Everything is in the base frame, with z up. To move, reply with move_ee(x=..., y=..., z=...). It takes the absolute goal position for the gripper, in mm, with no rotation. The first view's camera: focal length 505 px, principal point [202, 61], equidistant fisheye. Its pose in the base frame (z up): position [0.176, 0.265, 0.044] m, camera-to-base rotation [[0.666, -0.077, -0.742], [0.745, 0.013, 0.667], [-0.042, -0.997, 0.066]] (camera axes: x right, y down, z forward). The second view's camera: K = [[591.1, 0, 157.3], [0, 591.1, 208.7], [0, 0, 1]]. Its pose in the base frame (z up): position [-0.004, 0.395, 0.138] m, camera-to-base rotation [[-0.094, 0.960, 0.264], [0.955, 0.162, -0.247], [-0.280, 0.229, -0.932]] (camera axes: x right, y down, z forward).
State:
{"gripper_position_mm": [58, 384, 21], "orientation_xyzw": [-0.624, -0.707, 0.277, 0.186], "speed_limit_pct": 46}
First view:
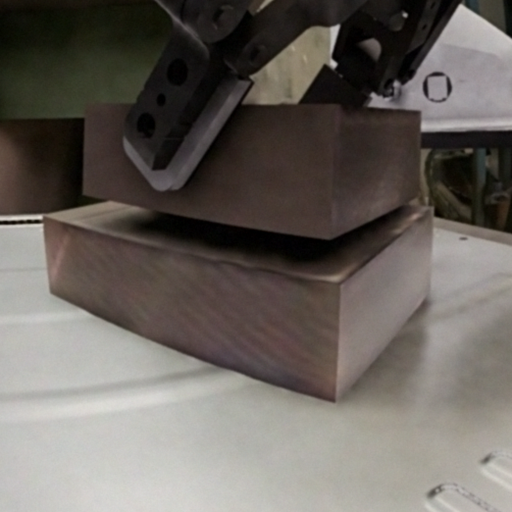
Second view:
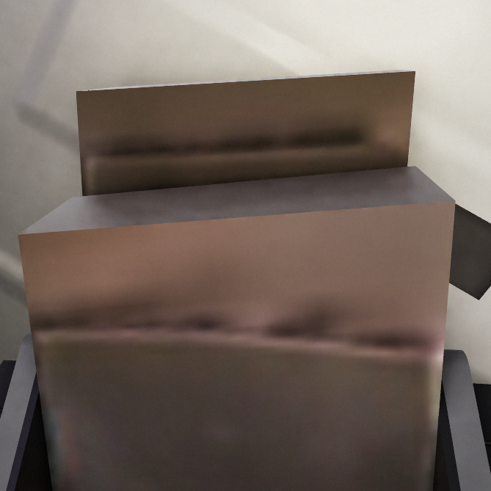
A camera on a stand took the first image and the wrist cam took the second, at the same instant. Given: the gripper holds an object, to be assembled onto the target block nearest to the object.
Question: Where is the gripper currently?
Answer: [58, 384, 21]
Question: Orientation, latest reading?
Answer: [-0.624, -0.707, 0.277, 0.186]
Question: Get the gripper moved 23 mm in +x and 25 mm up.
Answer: move_ee(x=81, y=384, z=46)
